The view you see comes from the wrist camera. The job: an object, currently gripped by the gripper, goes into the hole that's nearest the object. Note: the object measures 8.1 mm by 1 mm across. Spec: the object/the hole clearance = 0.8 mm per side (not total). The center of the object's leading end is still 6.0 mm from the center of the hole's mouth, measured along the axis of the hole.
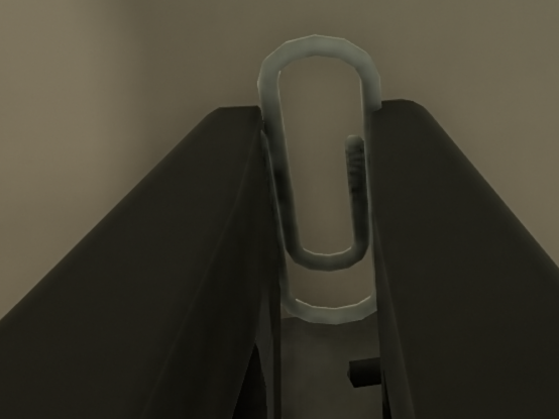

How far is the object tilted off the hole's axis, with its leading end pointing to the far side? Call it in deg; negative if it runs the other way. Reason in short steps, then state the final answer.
If it were straight, the object would be seen about 41° from end-on
It's seen about 31° from end-on
Its back end leans 41 - 31 = 10° to the near side, so its leading end points to the far side
Answer: 10

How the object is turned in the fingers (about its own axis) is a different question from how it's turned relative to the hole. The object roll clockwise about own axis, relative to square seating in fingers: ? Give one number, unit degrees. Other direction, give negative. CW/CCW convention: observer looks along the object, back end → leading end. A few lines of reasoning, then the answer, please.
Across its leading end, its midline runs from (295, 322) to (376, 318)
Square in the fingers, that would run from (295, 322) to (376, 318)
So it's rolled about 0°
Answer: 0

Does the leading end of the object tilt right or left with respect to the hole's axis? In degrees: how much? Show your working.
Leading end at (335, 320)
20 mm back along its center line: (315, 145)
If it were straight, that would be at (322, 106)
The difference has a component of 6.6 px left
At about 16.57 px/mm, that's 6.6 / 16.57 = 0.4 mm
Its back end leans asin(0.4 / 20) = 1° that way, so its leading end points right
Answer: 1° right

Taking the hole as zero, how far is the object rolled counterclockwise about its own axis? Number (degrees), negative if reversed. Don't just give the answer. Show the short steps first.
Across its leading end, its midline runs from (295, 322) to (376, 318)
Matched to the hole, that would run from (295, 327) to (376, 314)
So it's rolled about 7° clockwise
Answer: -7

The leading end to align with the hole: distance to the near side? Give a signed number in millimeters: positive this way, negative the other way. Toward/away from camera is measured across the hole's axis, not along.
-0.5
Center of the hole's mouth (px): (410, 366)
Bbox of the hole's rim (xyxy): [347, 346, 473, 386]
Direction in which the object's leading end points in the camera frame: [0.04, 0.62, 0.79]
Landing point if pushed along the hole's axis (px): (339, 373)
